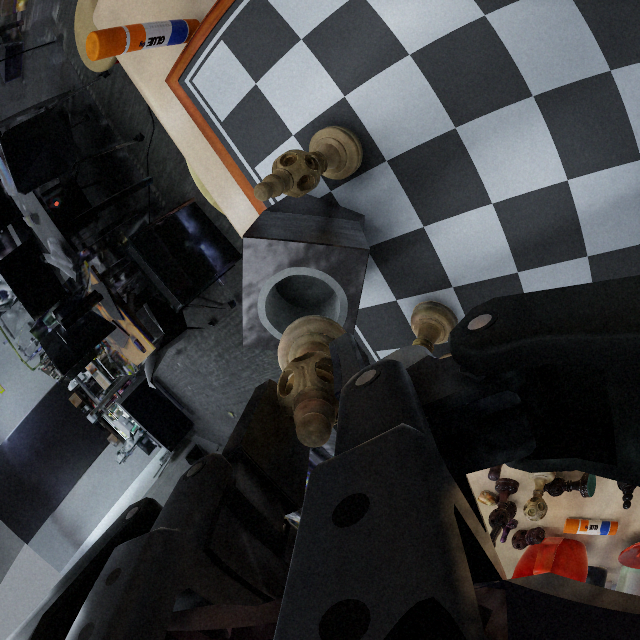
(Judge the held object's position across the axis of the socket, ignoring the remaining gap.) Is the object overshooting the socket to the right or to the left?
right
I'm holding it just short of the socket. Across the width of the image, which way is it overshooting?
To the right.
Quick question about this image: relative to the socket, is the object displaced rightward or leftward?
It's displaced rightward.
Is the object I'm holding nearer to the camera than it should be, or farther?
It's farther than it should be.
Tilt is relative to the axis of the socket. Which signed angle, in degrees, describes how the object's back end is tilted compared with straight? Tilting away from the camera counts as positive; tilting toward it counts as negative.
-20°
